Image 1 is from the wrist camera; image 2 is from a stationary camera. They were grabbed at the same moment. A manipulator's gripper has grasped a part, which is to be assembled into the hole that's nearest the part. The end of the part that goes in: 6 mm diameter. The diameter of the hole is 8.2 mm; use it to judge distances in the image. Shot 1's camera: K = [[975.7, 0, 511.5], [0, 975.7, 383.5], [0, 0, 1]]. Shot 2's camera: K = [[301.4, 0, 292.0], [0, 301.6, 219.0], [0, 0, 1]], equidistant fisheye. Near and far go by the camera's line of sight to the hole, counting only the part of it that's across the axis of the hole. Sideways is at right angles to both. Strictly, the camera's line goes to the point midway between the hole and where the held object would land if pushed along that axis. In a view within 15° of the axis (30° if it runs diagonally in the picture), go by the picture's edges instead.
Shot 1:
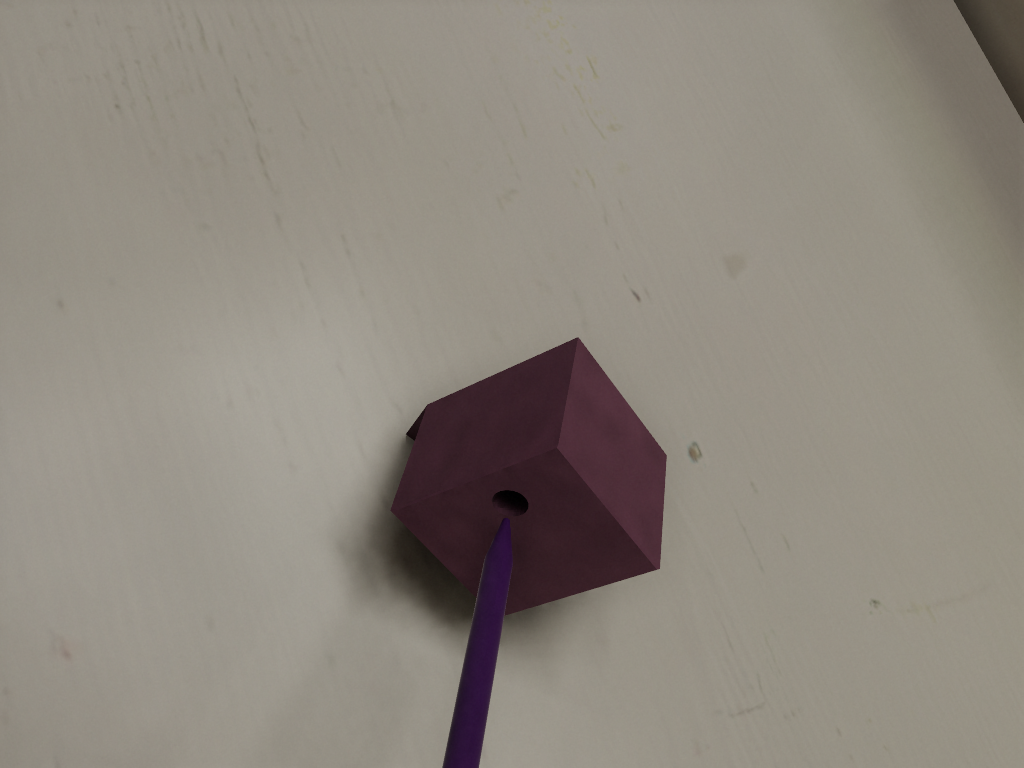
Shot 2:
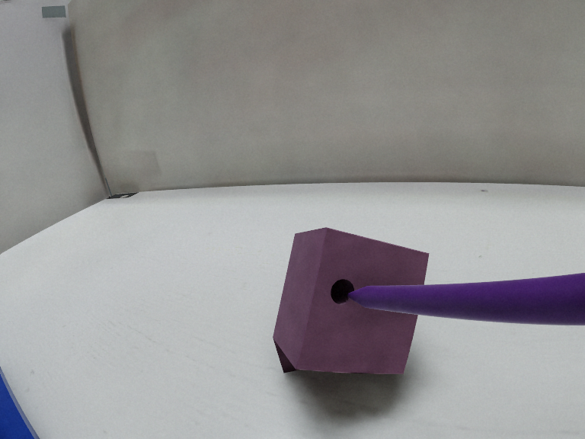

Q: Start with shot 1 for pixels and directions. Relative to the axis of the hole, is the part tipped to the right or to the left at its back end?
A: Right

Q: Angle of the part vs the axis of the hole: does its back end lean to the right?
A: Yes

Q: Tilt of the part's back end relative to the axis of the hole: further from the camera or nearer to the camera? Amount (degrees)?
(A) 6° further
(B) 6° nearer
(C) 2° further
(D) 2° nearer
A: B

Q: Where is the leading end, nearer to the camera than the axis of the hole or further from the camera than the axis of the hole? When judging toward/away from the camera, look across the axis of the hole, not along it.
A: Further
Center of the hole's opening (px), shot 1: [510, 503]
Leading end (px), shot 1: [506, 520]
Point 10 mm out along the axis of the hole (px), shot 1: [502, 537]
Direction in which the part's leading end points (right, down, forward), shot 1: [0.12, -0.55, 0.83]
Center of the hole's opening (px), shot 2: [342, 291]
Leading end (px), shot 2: [349, 295]
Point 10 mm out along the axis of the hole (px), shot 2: [356, 296]
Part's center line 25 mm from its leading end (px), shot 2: [391, 298]
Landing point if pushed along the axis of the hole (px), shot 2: [343, 293]
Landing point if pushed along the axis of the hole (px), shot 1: [509, 505]
